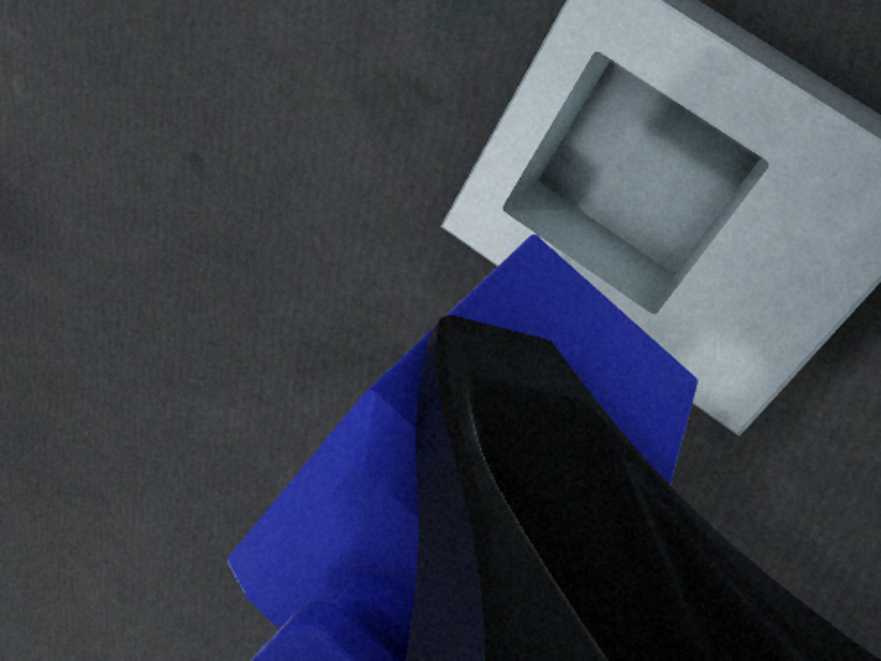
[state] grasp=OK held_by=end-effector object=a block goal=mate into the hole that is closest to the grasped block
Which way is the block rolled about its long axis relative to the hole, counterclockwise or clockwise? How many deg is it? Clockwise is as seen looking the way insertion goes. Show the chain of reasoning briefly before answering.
Across its leading end, its midline runs from (477, 301) to (628, 438)
Matched to the hole, that would run from (470, 310) to (636, 429)
So it's rolled about 8° clockwise
=> Clockwise, 8 degrees
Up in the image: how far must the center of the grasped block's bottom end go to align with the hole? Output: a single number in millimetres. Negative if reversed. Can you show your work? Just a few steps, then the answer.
Leading end at (552, 369), hole at (626, 188)
Gap along the axis ≈ 35.0 mm
Pushed straight in, it lands at (591, 307)
Its miss has a component of 122.6 px down in the image
Scale that way ≈ 3.73 px/mm
Offset = 122.6 / 3.73 = 32.9 mm
=> 32.9
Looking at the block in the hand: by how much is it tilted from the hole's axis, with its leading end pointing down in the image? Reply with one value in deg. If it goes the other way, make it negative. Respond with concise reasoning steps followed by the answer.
Leading end at (552, 369)
50 mm back along its center line: (462, 508)
If it were straight, that would be at (462, 509)
The difference has a component of 1.5 px up in the image
At about 5.1 px/mm, that's 1.5 / 5.1 = 0.3 mm
Its back end leans asin(0.3 / 50) = 0° that way
=> 0
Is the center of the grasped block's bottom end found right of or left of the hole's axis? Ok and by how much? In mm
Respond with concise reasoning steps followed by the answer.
Leading end at (552, 369), hole at (626, 188)
Gap along the axis ≈ 35.0 mm
Pushed straight in, it lands at (591, 307)
Its miss has a component of 29.6 px left
Scale that way ≈ 3.92 px/mm
Offset = 29.6 / 3.92 = 7.6 mm
=> Left, 7.6 mm
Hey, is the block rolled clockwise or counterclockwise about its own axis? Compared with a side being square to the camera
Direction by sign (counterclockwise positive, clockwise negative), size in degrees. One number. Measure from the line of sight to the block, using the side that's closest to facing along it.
-10
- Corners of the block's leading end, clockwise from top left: (536, 232), (698, 376), (566, 492), (424, 362)
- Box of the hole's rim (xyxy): [500, 49, 771, 316]
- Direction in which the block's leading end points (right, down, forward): [0.34, -0.30, 0.89]
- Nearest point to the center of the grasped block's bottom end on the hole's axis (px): (590, 231)
